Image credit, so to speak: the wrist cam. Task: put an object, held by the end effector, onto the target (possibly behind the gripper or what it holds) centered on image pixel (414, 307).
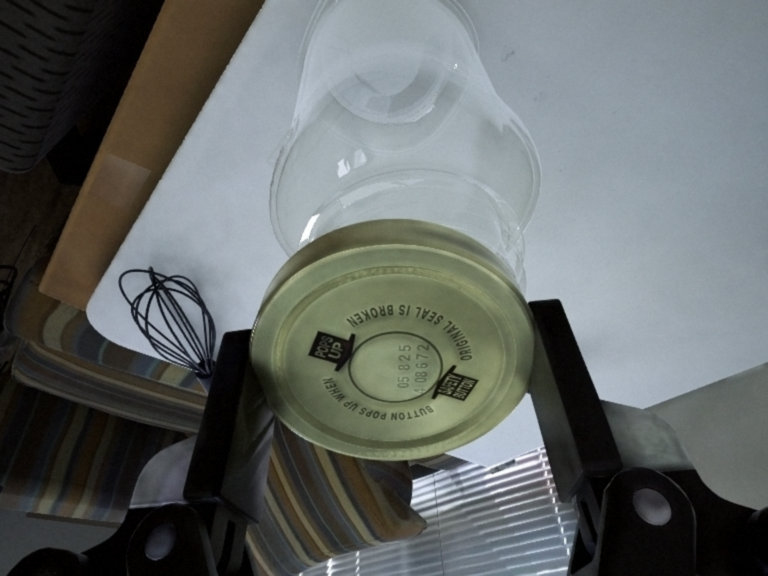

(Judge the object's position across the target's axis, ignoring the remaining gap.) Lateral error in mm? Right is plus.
-6.4 mm
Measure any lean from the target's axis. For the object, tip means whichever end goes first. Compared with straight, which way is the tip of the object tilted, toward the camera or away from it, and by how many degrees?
Away from the camera, 16°
